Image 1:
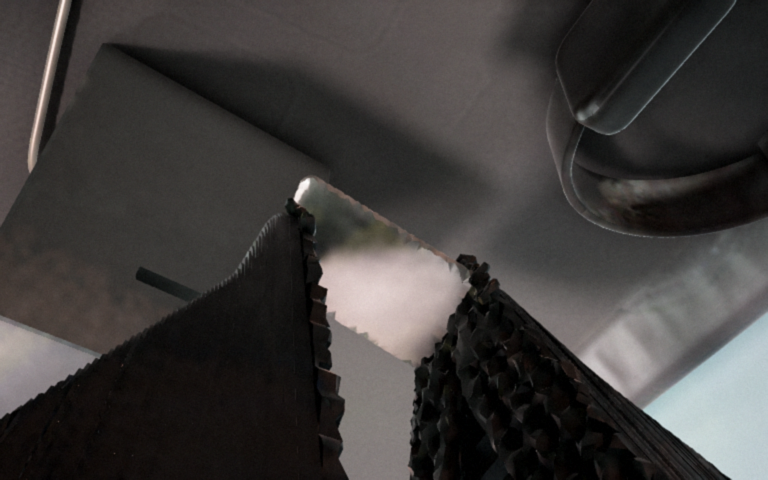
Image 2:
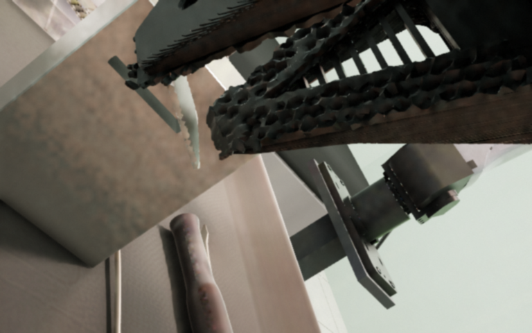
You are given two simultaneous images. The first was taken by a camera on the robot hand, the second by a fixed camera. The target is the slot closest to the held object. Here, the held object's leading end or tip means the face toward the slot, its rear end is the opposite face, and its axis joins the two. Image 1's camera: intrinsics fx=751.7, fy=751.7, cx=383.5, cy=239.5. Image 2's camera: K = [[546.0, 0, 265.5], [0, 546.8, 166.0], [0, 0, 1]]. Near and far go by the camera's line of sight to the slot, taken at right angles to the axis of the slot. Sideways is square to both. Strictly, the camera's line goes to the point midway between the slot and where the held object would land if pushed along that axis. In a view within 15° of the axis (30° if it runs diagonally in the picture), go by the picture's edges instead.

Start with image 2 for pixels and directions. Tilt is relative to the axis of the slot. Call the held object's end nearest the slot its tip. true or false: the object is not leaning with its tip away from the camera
true

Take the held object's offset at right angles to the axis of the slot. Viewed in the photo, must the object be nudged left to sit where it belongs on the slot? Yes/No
Yes

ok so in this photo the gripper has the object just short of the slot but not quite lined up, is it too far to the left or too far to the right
too far to the right

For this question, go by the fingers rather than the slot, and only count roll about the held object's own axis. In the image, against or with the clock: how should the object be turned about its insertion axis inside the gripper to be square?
against the clock

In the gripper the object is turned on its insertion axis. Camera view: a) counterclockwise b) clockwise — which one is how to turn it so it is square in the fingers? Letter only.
a

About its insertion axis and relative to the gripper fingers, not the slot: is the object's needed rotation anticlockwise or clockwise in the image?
anticlockwise

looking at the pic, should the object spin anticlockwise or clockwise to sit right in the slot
anticlockwise

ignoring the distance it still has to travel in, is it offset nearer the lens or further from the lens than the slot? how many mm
nearer the lens, 22.4 mm

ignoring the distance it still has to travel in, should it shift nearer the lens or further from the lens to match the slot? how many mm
further from the lens, 22.4 mm

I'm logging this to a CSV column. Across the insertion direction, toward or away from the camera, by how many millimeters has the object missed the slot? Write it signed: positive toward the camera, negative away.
22.4

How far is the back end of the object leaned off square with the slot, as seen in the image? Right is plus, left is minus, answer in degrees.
2°

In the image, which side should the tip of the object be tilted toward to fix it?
Right

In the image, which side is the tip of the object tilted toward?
Left
